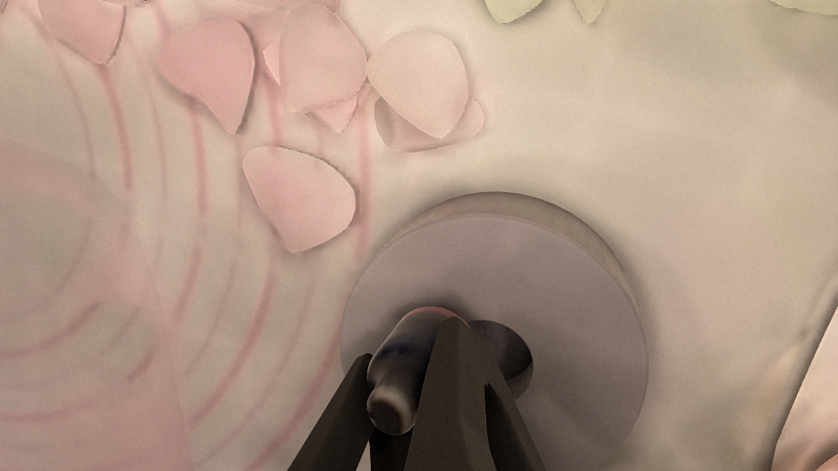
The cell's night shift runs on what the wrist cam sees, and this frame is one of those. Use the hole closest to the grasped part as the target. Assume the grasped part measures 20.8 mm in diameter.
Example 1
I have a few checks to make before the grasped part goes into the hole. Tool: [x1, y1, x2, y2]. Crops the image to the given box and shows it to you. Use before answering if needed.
[280, 161, 590, 471]
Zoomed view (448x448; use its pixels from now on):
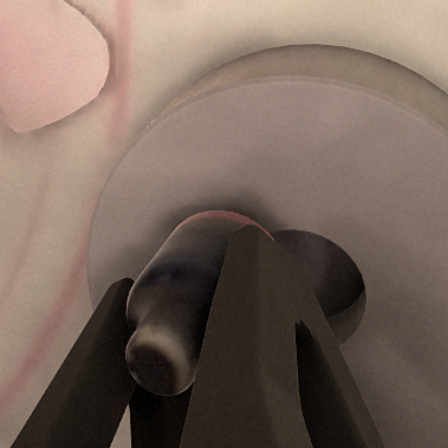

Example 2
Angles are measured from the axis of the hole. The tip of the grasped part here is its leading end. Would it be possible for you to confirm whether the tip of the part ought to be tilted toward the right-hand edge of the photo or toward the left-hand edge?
It ought to be tilted toward the left-hand edge.

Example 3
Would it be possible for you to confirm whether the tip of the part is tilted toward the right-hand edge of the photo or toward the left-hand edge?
It is tilted toward the right-hand edge.

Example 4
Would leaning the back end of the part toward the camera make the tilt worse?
Yes

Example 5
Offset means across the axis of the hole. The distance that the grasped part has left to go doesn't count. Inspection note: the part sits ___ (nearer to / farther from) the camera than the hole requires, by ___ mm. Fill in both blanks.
Nearer to, 1.4 mm

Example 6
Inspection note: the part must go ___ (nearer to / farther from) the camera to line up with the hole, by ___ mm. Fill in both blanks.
Farther from, 1.4 mm

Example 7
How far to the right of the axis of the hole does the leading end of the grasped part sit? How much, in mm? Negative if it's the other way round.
-12.1

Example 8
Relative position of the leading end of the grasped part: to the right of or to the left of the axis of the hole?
left
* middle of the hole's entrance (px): (295, 293)
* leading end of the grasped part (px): (224, 270)
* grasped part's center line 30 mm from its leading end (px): (160, 360)
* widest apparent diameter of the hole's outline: 141 px
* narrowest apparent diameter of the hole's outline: 123 px
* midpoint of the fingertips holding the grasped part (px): (204, 271)
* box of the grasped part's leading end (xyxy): [164, 209, 288, 330]
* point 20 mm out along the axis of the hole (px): (278, 359)
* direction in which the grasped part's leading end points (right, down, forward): [0.30, -0.21, 0.93]
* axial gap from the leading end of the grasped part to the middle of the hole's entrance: 3.9 mm
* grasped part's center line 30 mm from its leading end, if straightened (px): (177, 373)
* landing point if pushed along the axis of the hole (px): (229, 259)
